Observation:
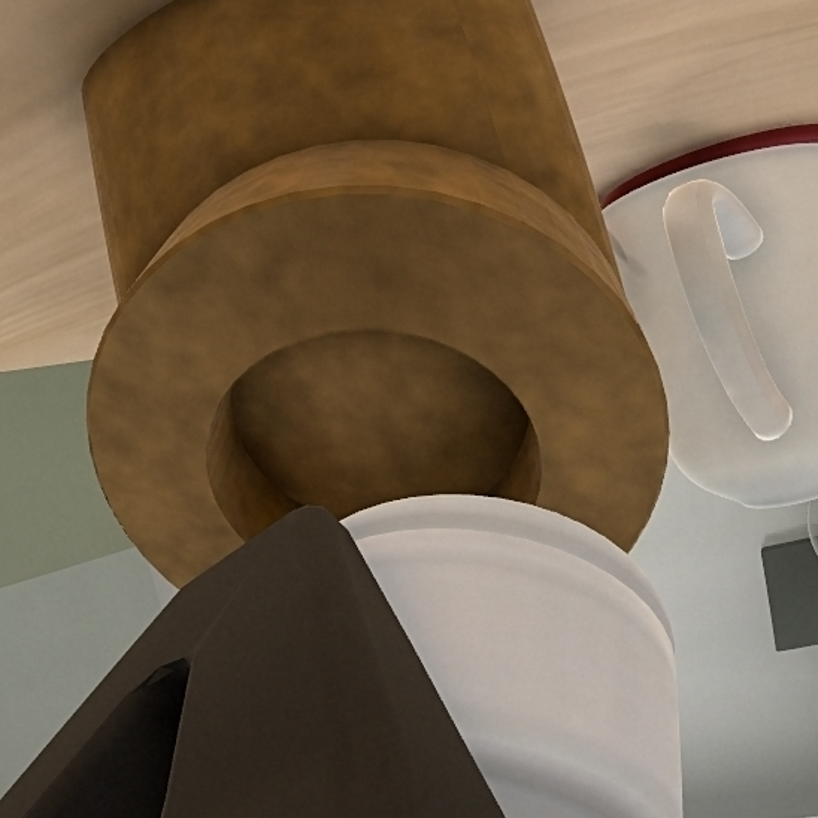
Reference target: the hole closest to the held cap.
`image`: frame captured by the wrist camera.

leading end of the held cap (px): (474,627)
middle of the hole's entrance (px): (371,479)
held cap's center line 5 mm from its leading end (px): (466,675)
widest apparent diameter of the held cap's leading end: 375 px
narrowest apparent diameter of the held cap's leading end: 246 px
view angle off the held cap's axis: 50°
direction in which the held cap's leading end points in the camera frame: [0.21, -0.55, 0.81]
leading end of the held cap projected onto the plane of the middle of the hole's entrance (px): (468,478)

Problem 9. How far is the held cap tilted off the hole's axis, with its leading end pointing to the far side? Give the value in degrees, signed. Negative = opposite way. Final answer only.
0

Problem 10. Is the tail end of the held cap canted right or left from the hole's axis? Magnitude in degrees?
9° left

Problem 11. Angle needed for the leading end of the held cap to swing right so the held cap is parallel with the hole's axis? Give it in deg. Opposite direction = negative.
-9
